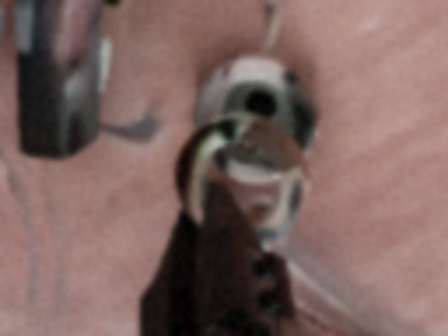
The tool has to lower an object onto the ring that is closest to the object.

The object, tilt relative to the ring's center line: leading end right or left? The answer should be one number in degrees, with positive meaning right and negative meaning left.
1
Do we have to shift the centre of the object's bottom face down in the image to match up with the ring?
No
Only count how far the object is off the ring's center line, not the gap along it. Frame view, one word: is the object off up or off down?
down
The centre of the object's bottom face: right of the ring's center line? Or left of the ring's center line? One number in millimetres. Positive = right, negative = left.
-0.1
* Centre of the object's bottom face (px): (247, 174)
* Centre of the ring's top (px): (252, 123)
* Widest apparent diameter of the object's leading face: 128 px
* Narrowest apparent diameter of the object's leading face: 117 px
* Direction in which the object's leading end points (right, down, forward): [0.27, -0.10, 0.96]
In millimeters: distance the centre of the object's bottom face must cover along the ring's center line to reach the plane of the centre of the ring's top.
Unclear from this far: roughly 0 to 20 mm. A closer look would settle it.
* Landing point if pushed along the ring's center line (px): (252, 168)
